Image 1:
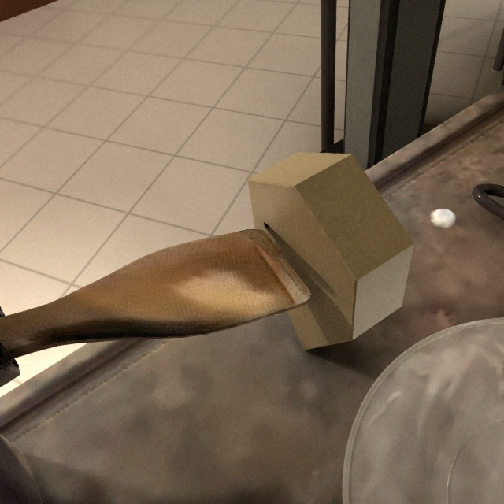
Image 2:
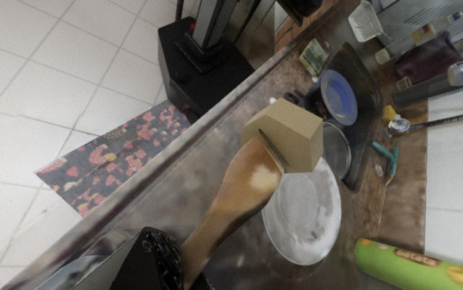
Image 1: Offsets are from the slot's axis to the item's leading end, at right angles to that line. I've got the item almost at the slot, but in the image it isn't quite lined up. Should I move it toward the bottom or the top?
bottom

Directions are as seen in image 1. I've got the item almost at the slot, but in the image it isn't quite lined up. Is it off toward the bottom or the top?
top

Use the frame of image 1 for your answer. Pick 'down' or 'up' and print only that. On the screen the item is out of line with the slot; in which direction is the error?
up

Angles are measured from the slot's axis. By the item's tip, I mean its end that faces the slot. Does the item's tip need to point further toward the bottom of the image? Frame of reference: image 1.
No

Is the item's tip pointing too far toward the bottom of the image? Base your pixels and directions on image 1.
Yes

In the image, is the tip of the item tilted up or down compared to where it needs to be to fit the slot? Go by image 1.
down

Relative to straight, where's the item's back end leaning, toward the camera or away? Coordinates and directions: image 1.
It's leaning toward the camera.
